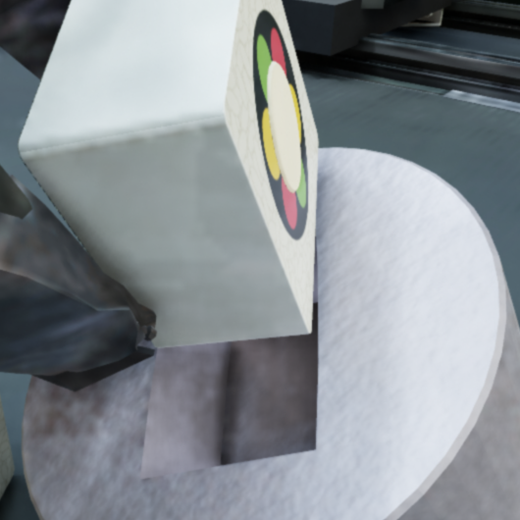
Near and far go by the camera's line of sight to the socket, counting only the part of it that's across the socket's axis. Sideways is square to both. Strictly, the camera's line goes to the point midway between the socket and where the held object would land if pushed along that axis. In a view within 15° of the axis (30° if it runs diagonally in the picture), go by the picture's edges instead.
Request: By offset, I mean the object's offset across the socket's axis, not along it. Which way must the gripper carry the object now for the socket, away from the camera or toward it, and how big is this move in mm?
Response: Toward the camera, 9.9 mm.
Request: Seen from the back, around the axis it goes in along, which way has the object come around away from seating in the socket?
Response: Clockwise
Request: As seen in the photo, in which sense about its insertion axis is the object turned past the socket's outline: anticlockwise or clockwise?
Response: clockwise
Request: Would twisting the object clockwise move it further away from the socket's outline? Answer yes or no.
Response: Yes
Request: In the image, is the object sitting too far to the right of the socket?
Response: Yes
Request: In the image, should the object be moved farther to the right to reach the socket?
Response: No
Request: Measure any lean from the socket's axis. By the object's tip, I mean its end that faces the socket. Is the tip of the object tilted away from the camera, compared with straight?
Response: Yes
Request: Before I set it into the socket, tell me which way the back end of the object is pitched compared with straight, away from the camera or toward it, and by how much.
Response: Toward the camera by 6°
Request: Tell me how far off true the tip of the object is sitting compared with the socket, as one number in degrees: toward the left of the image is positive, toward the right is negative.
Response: 7°
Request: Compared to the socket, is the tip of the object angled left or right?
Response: Left.
